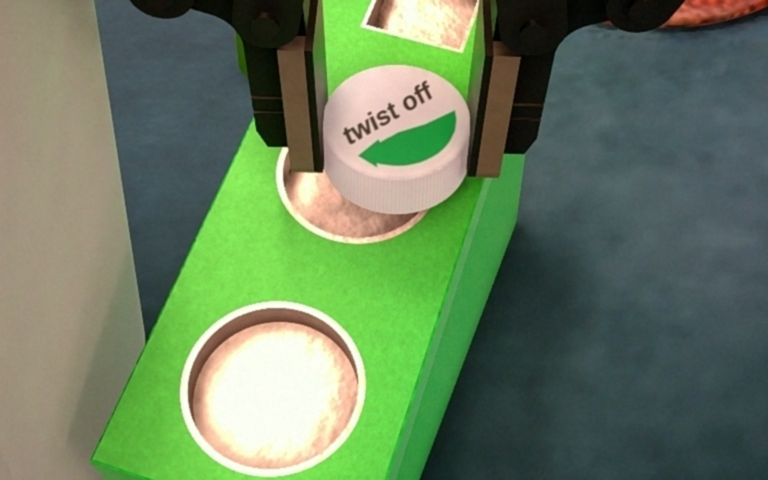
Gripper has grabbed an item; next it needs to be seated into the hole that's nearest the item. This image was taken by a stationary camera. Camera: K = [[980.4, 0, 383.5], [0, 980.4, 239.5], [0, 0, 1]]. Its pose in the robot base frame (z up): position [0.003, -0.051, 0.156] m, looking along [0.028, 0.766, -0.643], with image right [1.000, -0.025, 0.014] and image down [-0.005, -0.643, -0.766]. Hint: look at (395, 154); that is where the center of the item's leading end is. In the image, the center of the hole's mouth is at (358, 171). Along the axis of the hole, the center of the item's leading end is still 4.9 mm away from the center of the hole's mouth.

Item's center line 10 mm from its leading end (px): (396, 125)
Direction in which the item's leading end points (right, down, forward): [-0.01, 0.54, 0.84]
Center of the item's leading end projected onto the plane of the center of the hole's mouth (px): (395, 166)
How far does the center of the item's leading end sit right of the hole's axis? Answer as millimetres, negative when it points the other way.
+8.3
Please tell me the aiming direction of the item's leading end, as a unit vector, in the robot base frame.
[0.01, 0.30, -0.96]
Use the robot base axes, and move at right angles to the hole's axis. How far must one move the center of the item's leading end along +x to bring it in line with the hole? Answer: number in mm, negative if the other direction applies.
-8.4
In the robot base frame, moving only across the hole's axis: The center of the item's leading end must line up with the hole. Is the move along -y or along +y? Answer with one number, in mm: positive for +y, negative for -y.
-1.4
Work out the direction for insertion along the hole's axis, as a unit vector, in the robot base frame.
[0.01, 0.36, -0.93]
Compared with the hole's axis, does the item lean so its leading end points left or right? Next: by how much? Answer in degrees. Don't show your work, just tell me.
0°
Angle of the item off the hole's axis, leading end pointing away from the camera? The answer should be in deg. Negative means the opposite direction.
-4
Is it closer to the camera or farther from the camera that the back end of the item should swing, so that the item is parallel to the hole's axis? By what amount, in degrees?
4° closer
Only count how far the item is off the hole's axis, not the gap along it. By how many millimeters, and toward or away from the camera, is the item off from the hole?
1.7 mm away from the camera.
